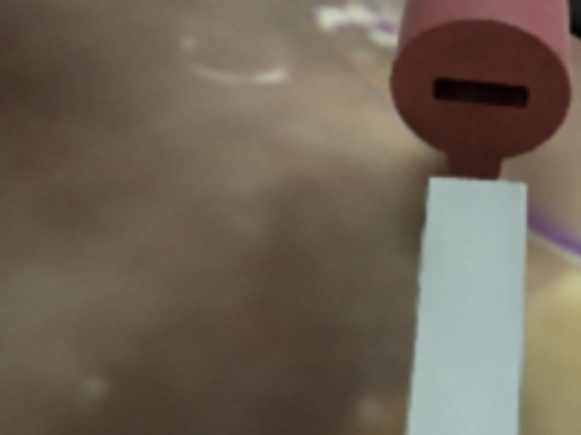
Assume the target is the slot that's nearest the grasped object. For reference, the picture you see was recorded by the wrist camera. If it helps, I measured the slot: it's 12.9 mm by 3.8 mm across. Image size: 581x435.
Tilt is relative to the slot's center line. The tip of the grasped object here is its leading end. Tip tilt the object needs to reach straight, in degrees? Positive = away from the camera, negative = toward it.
+9.3°

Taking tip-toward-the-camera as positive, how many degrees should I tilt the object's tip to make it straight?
-9.3 degrees

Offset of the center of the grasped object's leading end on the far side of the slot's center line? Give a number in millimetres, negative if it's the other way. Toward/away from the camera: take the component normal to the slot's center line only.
-2

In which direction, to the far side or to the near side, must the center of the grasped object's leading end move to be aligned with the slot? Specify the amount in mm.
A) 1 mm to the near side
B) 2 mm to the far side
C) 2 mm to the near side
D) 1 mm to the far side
B

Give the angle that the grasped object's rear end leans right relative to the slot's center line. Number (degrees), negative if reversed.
+1.3

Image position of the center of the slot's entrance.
(480, 92)

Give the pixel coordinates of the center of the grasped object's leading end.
(476, 184)

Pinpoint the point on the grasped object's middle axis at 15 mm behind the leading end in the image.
(471, 280)

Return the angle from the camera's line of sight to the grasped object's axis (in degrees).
46.7

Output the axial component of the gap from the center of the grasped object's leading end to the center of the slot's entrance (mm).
25

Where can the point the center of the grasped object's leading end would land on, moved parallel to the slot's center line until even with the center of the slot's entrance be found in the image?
(484, 80)
